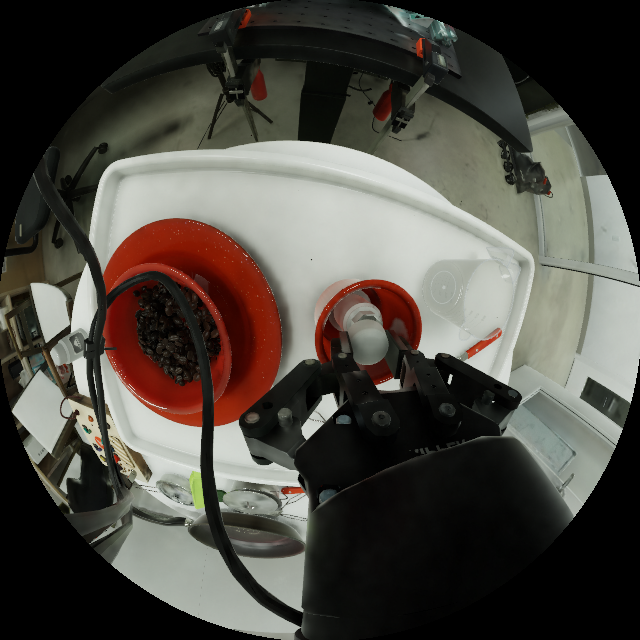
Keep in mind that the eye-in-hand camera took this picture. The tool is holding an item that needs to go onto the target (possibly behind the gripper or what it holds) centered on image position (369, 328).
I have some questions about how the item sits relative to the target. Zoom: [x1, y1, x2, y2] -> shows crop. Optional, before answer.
[310, 280, 410, 380]
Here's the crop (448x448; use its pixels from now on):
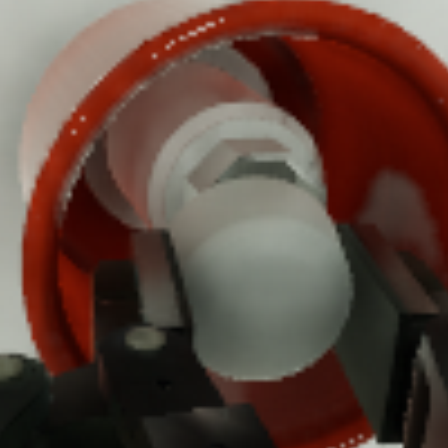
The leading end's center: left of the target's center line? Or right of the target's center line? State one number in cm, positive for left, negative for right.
0.8
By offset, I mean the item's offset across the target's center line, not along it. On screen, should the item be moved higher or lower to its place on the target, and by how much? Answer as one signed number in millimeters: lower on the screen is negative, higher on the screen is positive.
+3 mm
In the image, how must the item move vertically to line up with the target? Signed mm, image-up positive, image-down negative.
+3 mm
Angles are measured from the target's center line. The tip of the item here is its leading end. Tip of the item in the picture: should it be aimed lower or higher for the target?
lower
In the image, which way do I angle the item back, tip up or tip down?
Tip down
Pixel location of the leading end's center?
(248, 264)
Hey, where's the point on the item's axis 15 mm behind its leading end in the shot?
(265, 306)
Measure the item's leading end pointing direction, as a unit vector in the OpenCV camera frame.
[0.01, -0.37, 0.93]
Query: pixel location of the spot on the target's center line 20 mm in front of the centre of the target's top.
(303, 255)
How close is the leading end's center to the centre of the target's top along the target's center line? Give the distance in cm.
1.4 cm
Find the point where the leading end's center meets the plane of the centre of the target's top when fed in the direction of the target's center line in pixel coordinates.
(225, 237)
